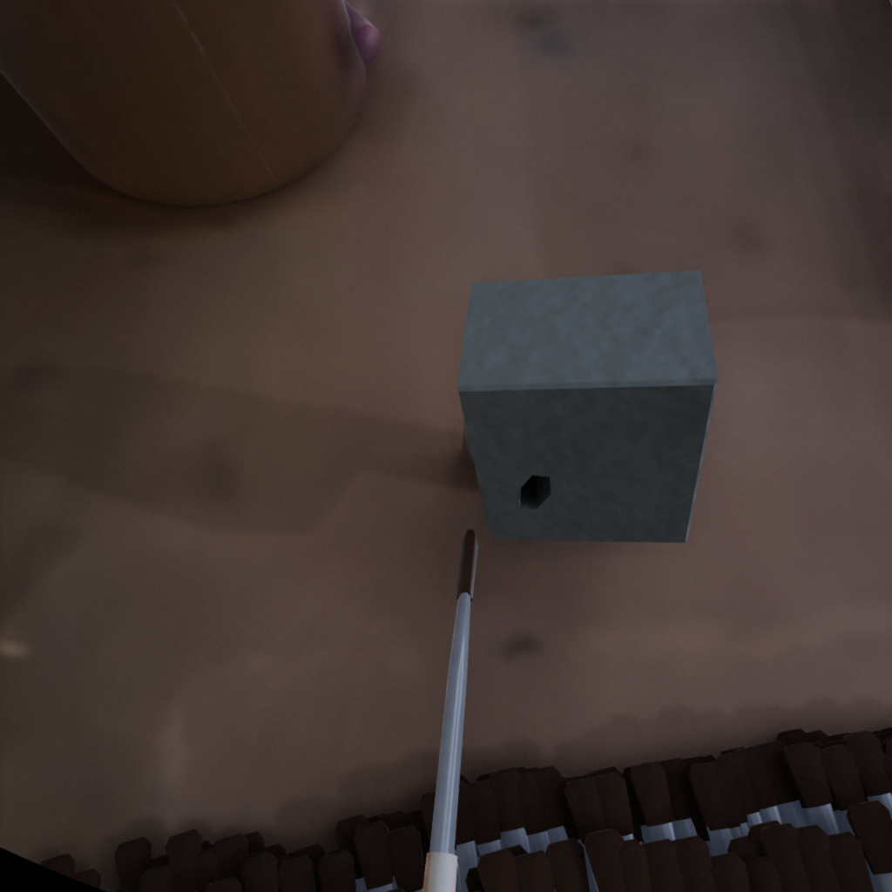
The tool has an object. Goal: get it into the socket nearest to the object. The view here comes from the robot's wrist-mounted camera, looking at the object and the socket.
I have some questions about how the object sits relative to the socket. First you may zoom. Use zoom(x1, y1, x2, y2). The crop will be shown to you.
zoom(270, 330, 670, 730)
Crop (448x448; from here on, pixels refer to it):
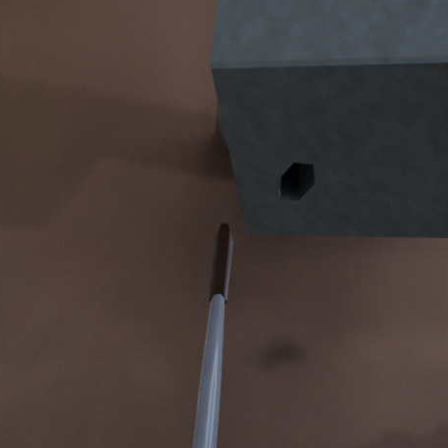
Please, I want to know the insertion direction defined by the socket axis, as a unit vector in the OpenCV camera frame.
[0.11, -0.78, 0.61]
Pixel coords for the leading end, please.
(224, 231)
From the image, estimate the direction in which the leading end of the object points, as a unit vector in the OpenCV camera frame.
[0.10, -0.79, 0.60]
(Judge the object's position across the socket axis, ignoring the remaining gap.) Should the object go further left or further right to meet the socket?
right
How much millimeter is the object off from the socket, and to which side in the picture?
9.1 mm to the left
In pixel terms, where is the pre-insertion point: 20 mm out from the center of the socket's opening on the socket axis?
(289, 317)
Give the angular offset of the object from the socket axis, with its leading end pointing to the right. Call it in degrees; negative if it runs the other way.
-1
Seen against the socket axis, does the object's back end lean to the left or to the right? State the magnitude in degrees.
right, 1°
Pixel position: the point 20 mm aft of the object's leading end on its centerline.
(210, 381)
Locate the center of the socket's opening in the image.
(296, 182)
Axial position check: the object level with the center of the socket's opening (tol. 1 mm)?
no
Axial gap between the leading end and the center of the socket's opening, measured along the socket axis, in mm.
9.0 mm
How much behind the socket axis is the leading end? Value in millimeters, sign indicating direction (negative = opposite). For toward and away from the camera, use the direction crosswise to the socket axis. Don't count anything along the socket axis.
-0.5
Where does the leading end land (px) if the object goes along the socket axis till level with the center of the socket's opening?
(230, 174)
